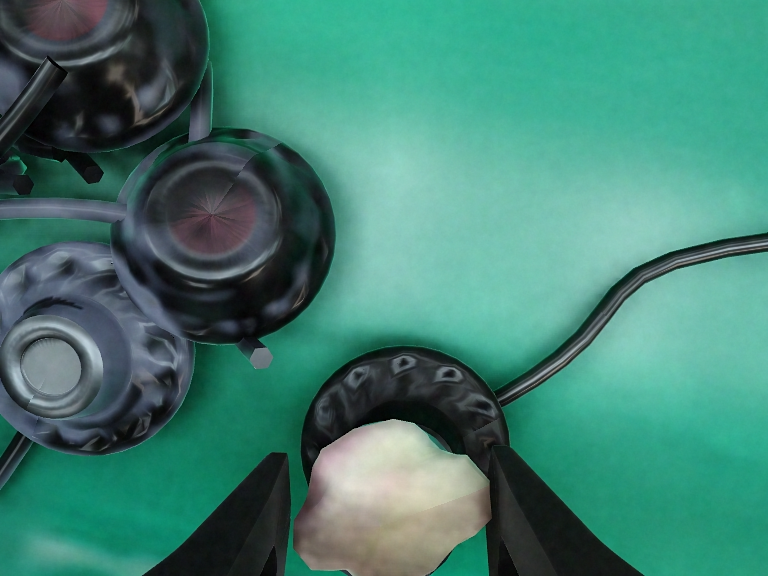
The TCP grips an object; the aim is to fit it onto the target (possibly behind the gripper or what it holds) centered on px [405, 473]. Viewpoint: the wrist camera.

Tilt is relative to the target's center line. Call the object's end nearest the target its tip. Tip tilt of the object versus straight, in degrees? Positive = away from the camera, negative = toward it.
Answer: +6°
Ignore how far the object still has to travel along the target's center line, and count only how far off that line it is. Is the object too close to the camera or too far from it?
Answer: Too far
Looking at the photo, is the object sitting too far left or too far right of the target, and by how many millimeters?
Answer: Too far left, 3.0 mm
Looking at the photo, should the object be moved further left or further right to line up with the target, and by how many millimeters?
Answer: Further right, 3.0 mm
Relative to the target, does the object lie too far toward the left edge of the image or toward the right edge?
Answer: It lies too far toward the left edge.
